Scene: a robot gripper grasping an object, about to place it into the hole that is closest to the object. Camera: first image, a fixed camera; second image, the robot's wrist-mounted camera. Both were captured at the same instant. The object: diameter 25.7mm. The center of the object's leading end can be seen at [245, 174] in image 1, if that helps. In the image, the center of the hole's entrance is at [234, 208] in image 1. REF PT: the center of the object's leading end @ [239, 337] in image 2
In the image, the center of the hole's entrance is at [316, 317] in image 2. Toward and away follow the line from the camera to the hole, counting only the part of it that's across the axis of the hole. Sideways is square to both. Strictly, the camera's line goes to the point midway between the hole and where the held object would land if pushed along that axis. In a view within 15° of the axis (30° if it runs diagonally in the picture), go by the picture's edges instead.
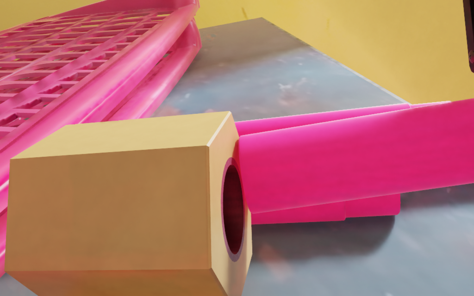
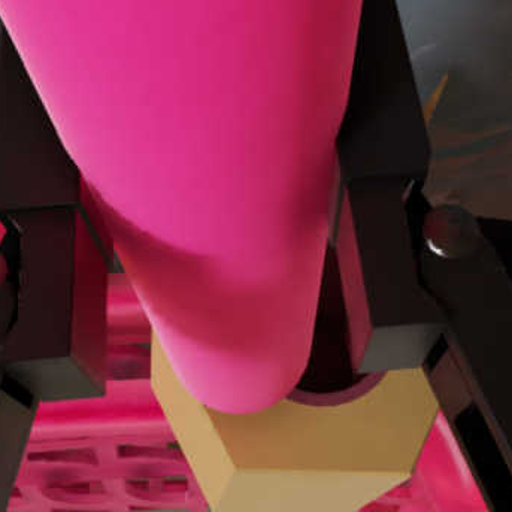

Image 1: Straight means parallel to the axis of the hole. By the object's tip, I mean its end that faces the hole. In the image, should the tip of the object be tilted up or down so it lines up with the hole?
up

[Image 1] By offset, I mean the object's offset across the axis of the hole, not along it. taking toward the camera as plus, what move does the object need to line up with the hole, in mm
+11 mm

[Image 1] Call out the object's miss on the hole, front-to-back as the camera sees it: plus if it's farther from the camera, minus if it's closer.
+11 mm

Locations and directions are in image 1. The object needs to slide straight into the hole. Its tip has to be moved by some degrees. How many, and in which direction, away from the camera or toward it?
5 degrees, away from the camera.
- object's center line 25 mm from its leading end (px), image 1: [322, 163]
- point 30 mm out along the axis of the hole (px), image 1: [335, 204]
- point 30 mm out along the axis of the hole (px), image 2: [346, 261]
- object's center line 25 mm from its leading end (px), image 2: [233, 300]
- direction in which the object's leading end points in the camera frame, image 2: [0.04, 0.52, 0.86]
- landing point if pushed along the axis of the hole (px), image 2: [238, 340]
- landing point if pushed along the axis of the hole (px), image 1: [240, 174]
